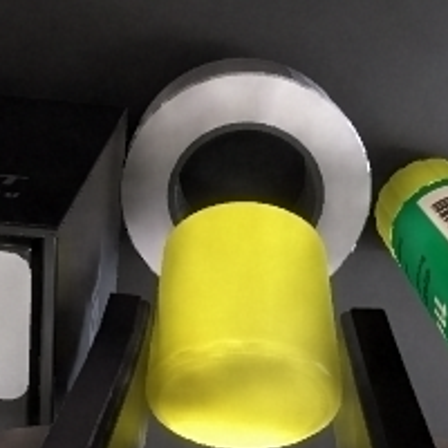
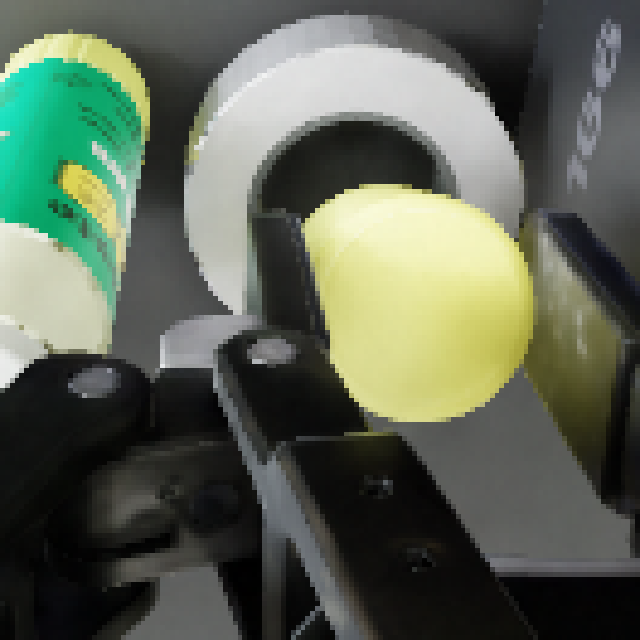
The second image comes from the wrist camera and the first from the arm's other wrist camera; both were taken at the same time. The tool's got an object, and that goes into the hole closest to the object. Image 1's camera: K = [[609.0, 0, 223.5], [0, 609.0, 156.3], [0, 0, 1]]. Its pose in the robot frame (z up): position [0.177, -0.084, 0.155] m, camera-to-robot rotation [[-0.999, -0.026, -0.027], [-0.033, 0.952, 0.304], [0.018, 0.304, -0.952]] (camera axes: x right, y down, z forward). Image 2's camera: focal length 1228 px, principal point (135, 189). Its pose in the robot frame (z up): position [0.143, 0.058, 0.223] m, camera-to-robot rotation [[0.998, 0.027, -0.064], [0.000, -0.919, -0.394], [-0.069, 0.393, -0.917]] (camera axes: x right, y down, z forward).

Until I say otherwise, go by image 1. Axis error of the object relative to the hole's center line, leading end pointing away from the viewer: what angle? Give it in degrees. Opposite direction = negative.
-20.6

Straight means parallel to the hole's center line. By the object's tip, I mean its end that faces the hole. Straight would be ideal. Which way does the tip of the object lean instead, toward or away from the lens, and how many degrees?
Toward the lens, 20.6°

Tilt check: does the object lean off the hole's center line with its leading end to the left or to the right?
Right

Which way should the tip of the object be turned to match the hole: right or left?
Left

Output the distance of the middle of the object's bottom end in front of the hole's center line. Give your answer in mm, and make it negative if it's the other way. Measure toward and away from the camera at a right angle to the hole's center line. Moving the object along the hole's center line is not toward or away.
-1

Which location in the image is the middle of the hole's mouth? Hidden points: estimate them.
(245, 198)

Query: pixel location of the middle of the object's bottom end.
(244, 260)

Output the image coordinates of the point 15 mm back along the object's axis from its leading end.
(243, 327)

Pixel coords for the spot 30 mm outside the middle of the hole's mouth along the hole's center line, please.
(254, 256)

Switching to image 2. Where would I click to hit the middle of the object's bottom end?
(383, 284)

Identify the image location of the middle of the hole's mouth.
(352, 209)

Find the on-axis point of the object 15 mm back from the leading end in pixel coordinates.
(401, 296)

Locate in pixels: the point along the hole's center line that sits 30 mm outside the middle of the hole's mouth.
(370, 288)

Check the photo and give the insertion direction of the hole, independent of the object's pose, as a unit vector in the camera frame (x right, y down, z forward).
[0.07, -0.39, 0.92]

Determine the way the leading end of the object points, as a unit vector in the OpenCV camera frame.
[0.03, -0.04, 1.00]

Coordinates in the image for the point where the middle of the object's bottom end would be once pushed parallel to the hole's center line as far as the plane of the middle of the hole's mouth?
(363, 205)

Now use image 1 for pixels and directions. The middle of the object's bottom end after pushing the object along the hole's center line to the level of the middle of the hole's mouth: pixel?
(237, 201)
